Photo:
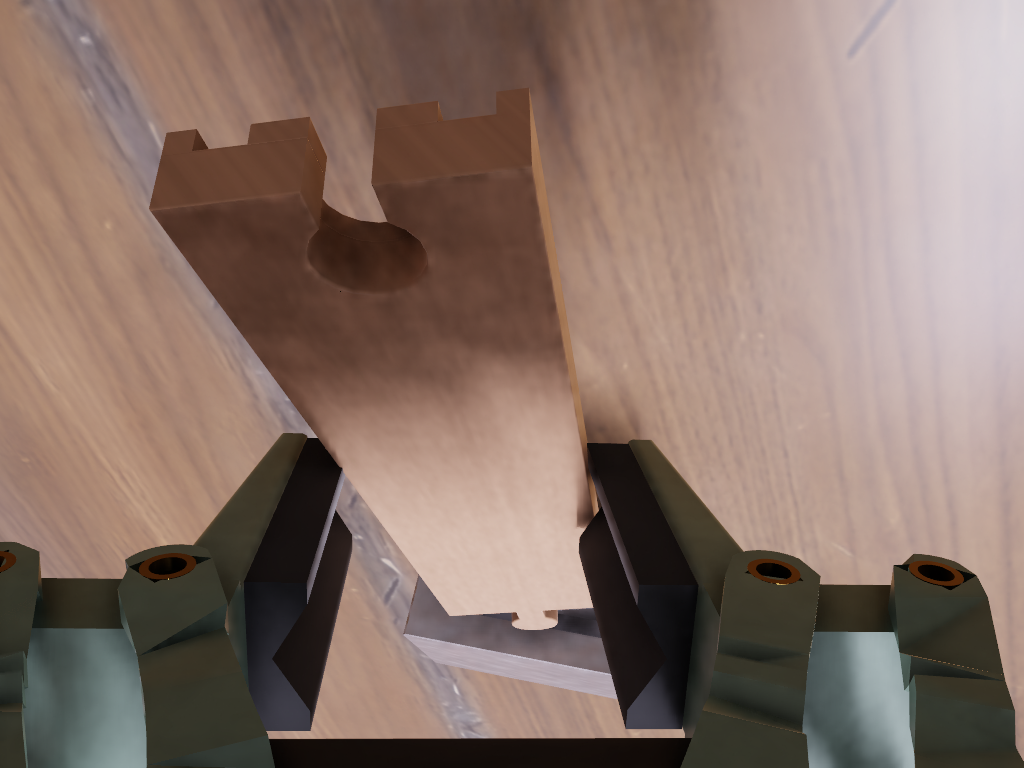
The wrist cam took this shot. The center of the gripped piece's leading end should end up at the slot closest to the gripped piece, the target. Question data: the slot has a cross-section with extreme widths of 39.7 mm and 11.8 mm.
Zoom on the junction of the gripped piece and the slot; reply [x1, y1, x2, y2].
[360, 330, 720, 690]
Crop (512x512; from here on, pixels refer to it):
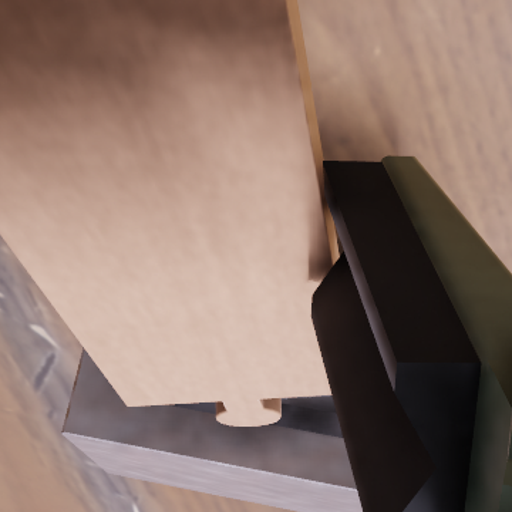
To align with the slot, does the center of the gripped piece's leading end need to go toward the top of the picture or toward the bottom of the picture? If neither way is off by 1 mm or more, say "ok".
up
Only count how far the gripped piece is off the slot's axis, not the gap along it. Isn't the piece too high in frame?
No
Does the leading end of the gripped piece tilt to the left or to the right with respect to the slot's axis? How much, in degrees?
1° right
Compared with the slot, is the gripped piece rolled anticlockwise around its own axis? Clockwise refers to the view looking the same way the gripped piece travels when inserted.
yes
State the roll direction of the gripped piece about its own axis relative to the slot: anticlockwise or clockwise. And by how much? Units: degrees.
13° anticlockwise
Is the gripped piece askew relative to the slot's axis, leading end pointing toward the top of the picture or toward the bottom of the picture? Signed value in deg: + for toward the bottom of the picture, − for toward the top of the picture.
3
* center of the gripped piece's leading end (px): (251, 397)
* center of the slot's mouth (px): (247, 387)
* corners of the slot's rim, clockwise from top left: (152, 338), (358, 375), (348, 439), (138, 399)
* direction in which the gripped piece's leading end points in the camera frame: [0.14, 0.49, 0.86]
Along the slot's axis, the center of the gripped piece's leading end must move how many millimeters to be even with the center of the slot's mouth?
Hard to tell when looking along the axis: probably 0 to 22 mm. A look from the side would help.
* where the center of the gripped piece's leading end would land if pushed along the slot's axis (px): (255, 405)
